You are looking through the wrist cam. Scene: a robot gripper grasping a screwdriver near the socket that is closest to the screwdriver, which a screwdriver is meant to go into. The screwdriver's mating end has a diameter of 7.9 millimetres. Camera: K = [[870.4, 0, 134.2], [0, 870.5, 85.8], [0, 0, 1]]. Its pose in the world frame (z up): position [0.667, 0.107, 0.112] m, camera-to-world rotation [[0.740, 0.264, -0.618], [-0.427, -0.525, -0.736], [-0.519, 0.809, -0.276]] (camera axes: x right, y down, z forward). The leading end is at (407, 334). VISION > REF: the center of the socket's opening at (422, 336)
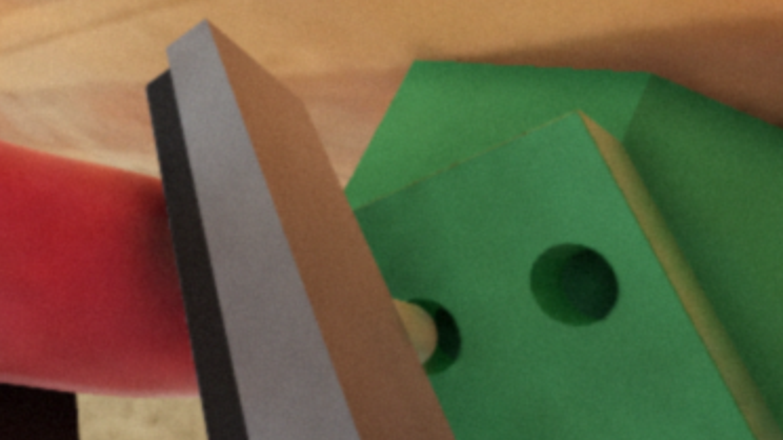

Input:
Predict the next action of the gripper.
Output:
Swing the screwdriver's rear end 8° down in the image and 2° toward the camera, pivoting on its leading end. Shift the screwdriver 0.16 cm toward the camera. Then slide it straight in.
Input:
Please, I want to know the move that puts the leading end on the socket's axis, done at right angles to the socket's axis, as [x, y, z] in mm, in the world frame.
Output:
[1.6, 0.2, -0.4]
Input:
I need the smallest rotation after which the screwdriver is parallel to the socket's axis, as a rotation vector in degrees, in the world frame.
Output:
[5, 2, -5]
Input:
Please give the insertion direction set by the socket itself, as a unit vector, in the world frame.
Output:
[0.00, -0.92, -0.39]
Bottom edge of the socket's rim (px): (432, 375)
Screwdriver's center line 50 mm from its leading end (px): (166, 290)
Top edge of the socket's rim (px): (413, 298)
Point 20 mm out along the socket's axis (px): (360, 346)
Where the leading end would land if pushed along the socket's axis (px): (409, 334)
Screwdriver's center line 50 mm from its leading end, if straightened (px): (194, 367)
